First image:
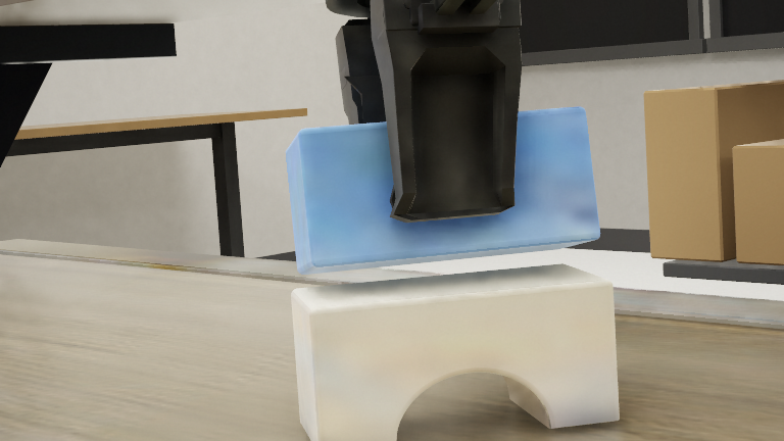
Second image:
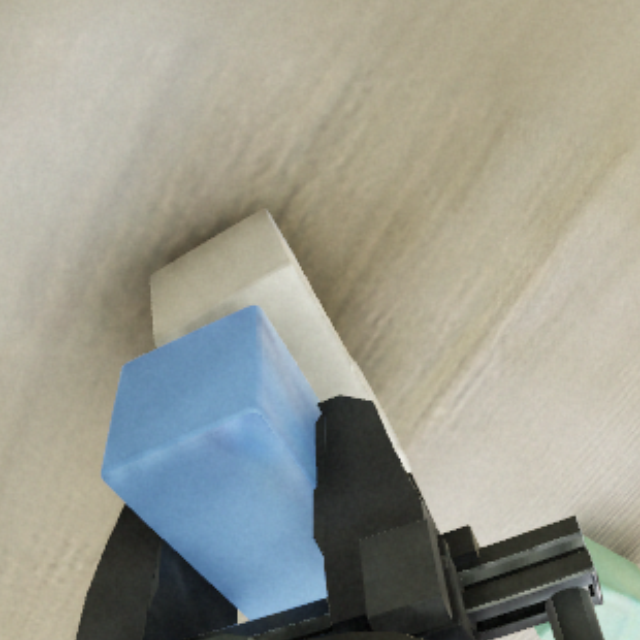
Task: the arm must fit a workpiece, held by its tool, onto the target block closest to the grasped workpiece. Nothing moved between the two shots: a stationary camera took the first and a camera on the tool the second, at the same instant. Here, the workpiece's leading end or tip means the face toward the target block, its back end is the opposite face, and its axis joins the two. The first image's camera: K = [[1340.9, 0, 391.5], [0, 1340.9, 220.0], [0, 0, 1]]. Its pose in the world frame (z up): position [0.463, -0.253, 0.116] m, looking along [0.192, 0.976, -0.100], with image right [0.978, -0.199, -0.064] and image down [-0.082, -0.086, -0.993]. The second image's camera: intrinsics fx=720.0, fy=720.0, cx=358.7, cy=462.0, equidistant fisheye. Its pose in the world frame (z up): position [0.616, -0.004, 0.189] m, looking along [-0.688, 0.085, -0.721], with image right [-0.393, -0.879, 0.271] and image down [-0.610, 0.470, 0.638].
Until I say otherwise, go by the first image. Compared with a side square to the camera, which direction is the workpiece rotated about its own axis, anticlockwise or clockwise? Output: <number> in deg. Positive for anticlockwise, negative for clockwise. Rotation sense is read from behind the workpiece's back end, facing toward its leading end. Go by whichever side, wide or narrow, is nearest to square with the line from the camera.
13
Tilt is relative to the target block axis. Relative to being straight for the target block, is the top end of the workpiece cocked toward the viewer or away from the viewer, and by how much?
Away from the viewer, 10°
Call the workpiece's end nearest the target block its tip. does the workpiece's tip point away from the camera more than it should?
no
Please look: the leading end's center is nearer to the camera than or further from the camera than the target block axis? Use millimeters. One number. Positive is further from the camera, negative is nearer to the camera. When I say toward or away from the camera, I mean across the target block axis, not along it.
7.7
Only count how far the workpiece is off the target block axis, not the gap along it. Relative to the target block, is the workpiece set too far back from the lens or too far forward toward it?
Too far back from the lens, 7.7 mm.
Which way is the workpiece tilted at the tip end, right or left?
Right
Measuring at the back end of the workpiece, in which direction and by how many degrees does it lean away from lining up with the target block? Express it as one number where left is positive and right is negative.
+3°
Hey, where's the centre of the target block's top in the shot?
(447, 283)
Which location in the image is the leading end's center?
(445, 257)
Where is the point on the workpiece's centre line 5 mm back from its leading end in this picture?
(443, 234)
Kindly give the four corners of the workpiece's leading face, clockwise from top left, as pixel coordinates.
(297, 275), (312, 267), (603, 238), (562, 249)
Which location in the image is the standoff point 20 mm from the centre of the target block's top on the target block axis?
(441, 187)
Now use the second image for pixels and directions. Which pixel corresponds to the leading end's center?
(266, 441)
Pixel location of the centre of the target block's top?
(298, 415)
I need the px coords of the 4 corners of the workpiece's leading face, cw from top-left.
(118, 363), (257, 298), (387, 504), (273, 544)
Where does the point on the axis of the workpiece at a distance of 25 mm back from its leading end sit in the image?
(269, 540)
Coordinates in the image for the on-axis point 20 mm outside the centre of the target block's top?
(320, 480)
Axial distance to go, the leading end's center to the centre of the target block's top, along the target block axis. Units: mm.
4.4 mm
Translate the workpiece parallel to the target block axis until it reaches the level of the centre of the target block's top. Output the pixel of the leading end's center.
(262, 427)
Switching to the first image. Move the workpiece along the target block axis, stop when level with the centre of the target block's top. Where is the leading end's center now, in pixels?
(447, 278)
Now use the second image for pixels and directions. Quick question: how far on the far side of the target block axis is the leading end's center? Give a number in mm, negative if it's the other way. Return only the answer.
0.2
